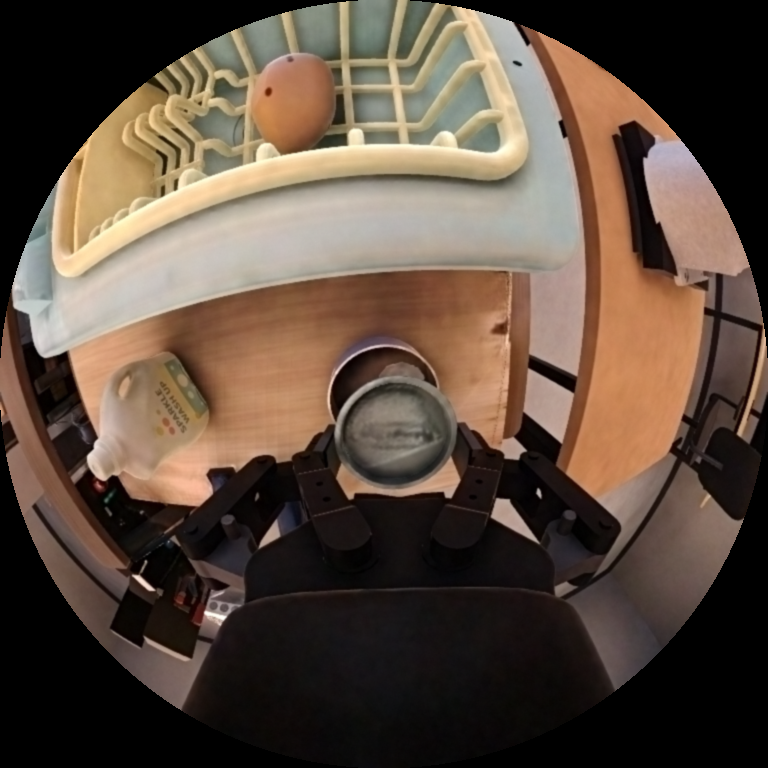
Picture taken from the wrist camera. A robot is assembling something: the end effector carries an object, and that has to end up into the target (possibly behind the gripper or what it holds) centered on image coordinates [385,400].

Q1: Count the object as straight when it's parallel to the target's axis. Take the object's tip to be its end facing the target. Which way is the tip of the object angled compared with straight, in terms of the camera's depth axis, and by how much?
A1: Away from the camera, 8°
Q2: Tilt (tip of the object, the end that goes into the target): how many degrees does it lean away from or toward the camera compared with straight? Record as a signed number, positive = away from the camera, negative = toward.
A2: 8°
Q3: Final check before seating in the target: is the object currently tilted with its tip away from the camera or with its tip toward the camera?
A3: It is tilted with its tip 8° away from the camera.
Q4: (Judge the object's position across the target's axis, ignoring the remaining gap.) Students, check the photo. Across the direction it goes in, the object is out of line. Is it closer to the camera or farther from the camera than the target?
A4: Farther
